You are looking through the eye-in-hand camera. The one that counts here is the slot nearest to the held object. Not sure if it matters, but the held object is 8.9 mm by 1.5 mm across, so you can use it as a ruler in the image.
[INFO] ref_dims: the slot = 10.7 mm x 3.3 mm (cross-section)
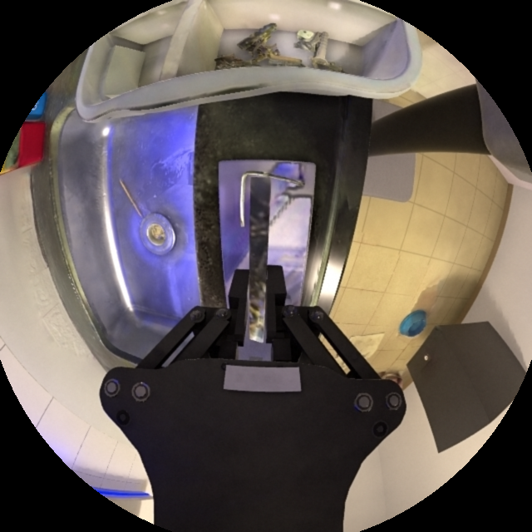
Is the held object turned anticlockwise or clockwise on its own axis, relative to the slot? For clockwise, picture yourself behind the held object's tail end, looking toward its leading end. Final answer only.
Clockwise

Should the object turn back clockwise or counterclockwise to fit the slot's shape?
counterclockwise

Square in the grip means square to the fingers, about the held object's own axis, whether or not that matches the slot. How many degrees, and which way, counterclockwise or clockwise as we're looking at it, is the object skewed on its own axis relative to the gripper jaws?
20 degrees clockwise

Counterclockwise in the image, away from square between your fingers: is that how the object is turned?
No

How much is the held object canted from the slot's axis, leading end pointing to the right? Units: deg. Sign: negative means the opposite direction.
-2

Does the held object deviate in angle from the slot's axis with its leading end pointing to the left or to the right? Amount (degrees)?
2° left

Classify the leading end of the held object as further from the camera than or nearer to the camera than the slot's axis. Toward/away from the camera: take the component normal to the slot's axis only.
Nearer

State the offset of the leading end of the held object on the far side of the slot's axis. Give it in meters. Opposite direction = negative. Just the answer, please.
-0.006

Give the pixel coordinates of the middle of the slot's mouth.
x=255, y=358

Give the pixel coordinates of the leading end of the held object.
x=256, y=340

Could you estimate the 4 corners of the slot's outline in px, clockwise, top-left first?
x=248, y=356, x=262, y=357, x=262, y=360, x=248, y=359

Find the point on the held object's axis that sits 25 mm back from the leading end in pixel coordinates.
x=256, y=310

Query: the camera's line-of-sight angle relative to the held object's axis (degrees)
41

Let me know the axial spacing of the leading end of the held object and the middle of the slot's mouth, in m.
0.028

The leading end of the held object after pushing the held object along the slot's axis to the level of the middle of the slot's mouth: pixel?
x=257, y=364
